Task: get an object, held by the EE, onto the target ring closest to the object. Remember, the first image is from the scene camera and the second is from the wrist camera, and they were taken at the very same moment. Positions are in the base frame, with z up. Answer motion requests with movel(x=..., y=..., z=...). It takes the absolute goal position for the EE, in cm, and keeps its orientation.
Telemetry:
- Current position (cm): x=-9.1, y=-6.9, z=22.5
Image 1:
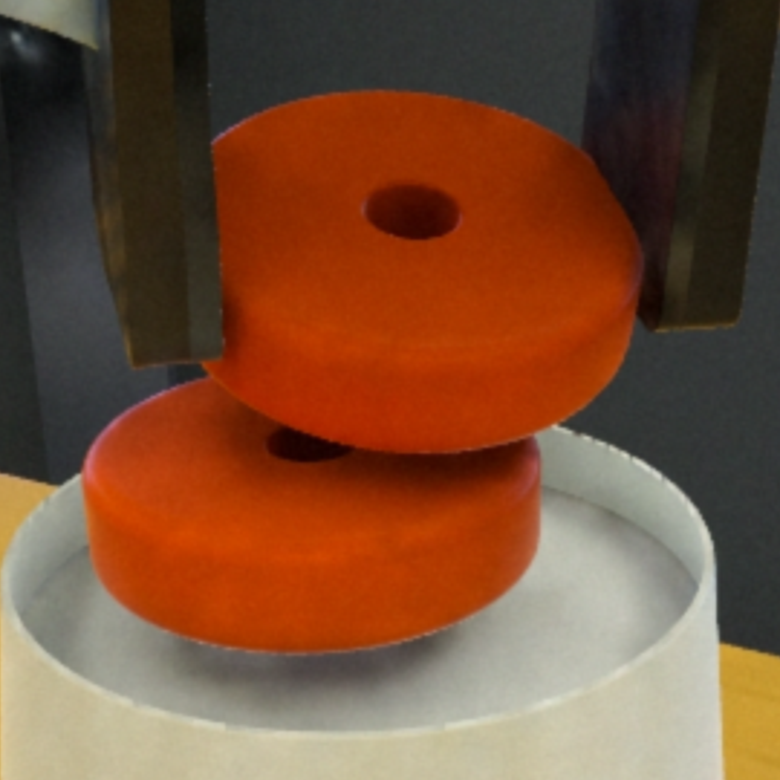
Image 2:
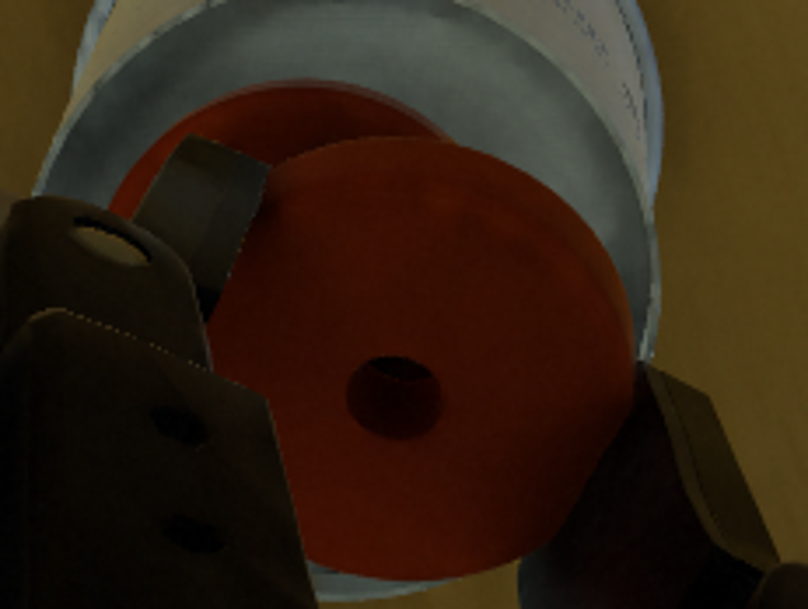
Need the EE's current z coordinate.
22.5
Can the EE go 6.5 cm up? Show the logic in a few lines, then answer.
Now at x=-9.1, y=-6.9, z=22.5
Move by x=0.0, y=0.0, z=6.5
x: -9.1 + 0.0 = -9.1
y: -6.9 + 0.0 = -6.9
z: 22.5 + 6.5 = 29.0
Final answer: movel(x=-9.1, y=-6.9, z=29.0)
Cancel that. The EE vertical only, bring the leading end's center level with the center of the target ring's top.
movel(x=-9.1, y=-6.9, z=21.6)
